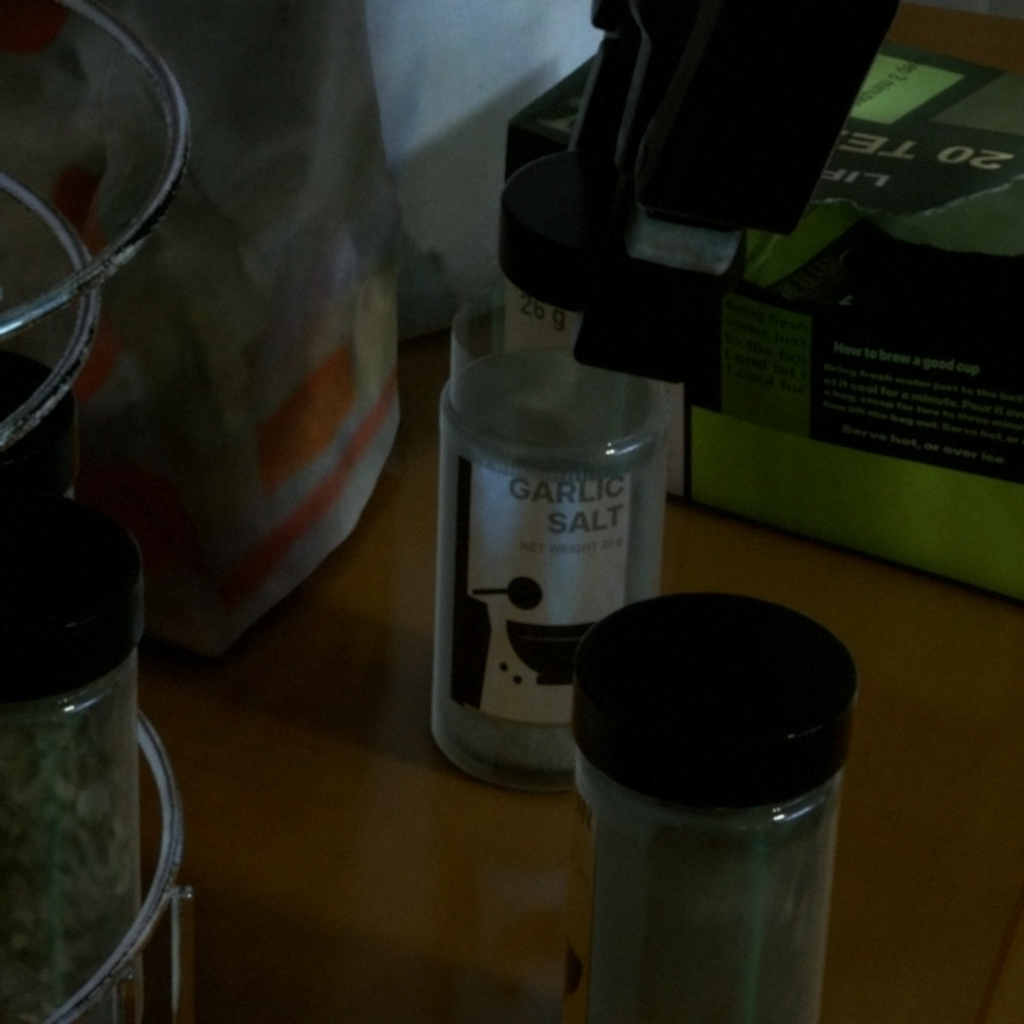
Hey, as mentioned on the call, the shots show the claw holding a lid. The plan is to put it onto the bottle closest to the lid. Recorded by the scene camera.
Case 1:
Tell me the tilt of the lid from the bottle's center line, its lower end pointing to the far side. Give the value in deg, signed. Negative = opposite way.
1

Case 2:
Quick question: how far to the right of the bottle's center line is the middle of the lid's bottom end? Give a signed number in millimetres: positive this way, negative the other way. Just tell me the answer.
10.6

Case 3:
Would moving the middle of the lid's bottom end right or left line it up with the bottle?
left

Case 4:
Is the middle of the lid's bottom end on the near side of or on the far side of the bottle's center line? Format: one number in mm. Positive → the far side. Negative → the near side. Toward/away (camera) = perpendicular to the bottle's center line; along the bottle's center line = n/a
1.0

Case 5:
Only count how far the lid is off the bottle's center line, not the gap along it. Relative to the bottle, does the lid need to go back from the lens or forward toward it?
Forward toward the lens, 1.0 mm.

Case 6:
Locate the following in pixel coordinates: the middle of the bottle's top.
(556, 396)

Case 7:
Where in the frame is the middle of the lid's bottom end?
(621, 260)

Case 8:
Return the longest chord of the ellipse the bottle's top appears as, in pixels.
228 px

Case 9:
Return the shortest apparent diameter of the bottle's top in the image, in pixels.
109 px

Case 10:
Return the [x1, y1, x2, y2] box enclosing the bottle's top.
[442, 343, 670, 452]

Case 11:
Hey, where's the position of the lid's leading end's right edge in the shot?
(745, 266)

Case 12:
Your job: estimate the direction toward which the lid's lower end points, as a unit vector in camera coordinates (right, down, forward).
[-0.03, 0.85, 0.52]

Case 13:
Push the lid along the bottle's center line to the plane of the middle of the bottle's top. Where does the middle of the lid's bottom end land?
(613, 396)

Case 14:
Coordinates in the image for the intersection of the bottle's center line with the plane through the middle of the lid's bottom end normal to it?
(562, 259)
